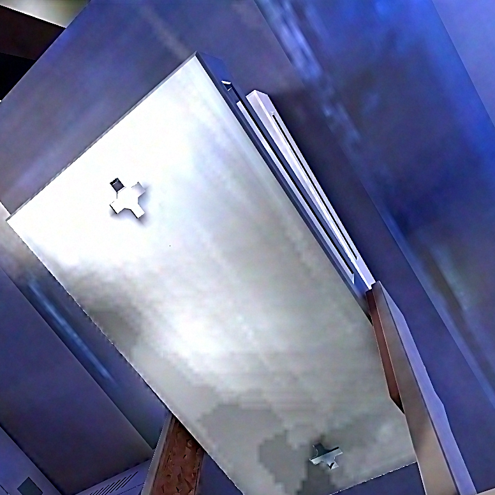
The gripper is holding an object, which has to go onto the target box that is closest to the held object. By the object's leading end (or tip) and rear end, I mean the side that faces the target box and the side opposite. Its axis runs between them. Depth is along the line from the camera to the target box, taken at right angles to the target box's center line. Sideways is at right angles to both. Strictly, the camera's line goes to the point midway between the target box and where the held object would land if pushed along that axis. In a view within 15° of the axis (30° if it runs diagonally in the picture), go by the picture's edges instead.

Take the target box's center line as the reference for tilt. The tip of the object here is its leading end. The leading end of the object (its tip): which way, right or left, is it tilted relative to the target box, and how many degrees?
Left, 2°

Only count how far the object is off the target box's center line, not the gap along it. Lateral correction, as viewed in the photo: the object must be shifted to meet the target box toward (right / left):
Right

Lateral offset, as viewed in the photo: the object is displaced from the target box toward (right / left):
Left

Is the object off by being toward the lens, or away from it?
Toward the lens, 5.7 mm.

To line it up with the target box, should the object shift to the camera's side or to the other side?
the other side

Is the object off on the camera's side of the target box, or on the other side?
the camera's side

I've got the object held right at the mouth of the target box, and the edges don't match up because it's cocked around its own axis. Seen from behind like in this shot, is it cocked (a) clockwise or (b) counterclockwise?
b

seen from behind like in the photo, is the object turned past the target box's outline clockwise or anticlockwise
anticlockwise

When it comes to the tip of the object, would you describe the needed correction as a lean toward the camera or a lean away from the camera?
Away
